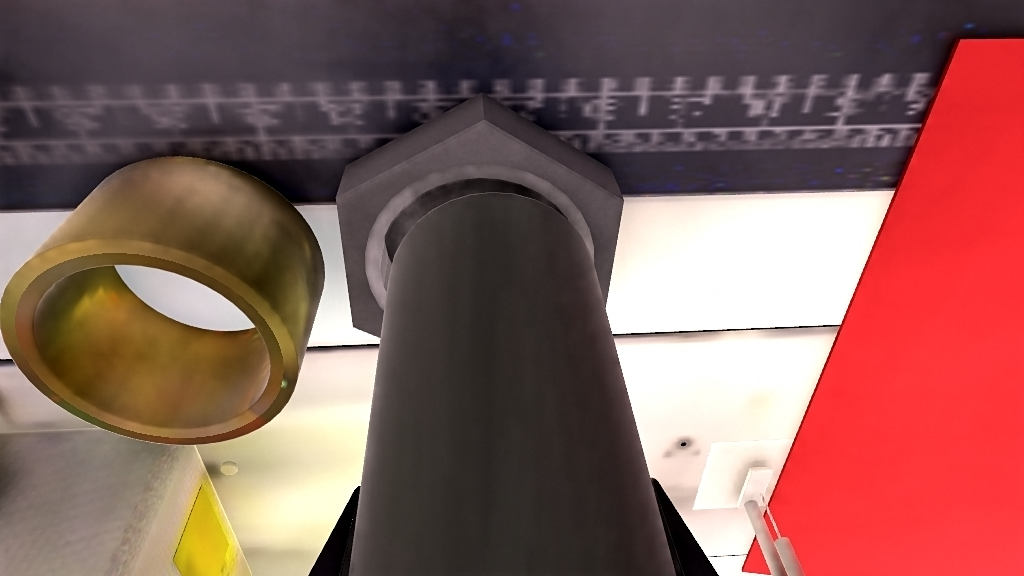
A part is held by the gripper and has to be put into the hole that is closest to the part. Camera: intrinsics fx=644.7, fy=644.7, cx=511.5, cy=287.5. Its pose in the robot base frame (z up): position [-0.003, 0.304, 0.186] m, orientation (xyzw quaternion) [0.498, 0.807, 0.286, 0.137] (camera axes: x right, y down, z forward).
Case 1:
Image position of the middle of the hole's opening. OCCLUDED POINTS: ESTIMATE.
(481, 268)

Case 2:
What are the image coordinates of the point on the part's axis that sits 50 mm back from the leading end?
(500, 393)

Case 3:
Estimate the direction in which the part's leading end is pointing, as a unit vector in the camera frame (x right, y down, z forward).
[-0.06, -0.53, 0.85]

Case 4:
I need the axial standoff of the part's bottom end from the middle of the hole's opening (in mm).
7.2 mm

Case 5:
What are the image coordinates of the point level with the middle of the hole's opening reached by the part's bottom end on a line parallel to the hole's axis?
(491, 269)

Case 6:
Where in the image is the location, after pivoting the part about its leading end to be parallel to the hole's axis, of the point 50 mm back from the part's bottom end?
(501, 405)

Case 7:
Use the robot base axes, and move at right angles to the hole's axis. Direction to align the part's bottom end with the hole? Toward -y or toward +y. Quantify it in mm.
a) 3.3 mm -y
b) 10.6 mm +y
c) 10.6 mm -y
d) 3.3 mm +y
a

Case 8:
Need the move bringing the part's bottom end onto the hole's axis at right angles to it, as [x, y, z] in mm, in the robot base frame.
[1.0, -3.3, 0.0]

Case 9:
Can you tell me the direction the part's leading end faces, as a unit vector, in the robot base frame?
[0.07, 0.04, -1.00]

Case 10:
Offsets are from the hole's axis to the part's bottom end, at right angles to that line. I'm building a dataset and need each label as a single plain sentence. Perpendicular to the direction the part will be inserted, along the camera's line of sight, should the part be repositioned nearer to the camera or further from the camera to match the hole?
It should be repositioned nearer to the camera.

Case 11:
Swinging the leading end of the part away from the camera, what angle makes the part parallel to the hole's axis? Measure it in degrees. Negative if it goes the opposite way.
-5

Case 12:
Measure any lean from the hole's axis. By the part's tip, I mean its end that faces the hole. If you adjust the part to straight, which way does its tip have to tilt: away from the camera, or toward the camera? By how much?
Toward the camera, 5 degrees

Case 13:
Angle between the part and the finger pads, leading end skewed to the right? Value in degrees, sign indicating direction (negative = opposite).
-1

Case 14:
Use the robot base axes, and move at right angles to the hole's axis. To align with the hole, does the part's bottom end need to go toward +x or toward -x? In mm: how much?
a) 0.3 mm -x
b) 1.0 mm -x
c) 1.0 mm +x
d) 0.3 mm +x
c
